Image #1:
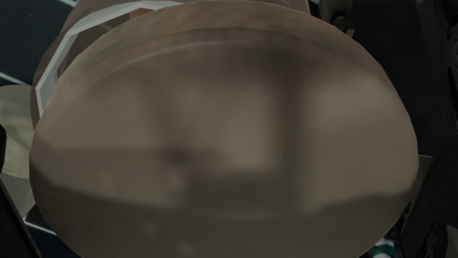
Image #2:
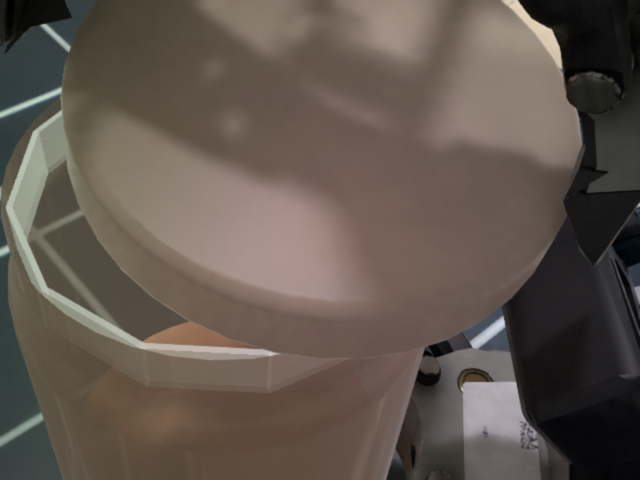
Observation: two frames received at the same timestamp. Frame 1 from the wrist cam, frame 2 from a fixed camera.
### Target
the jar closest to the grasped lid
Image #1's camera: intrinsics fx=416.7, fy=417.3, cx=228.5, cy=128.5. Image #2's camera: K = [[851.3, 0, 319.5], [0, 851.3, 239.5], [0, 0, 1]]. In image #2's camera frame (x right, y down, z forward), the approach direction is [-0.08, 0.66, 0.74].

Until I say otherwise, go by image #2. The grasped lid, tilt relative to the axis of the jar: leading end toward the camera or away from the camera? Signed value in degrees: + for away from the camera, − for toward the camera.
8
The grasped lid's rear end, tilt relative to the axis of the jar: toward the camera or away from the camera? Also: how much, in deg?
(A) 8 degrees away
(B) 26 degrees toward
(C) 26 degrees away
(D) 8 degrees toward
D
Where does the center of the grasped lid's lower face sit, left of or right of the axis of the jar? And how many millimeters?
right, 19.7 mm
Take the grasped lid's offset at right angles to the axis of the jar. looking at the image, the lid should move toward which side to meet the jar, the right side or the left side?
the left side
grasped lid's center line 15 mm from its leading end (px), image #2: (330, 94)
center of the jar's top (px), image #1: (175, 141)
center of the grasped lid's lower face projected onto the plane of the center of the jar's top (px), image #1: (229, 131)
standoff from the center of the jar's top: 15.9 mm
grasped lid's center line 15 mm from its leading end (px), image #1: (225, 198)
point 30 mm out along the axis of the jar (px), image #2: (229, 78)
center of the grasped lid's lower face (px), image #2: (319, 142)
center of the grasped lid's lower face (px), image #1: (224, 160)
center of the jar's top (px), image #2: (229, 182)
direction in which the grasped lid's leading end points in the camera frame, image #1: [-0.03, -0.65, 0.76]
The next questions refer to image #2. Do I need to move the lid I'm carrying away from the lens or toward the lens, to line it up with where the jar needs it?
I need to move it away from the lens.
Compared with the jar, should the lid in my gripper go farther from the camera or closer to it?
It should go farther from the camera.
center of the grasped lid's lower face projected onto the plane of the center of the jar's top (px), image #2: (314, 193)
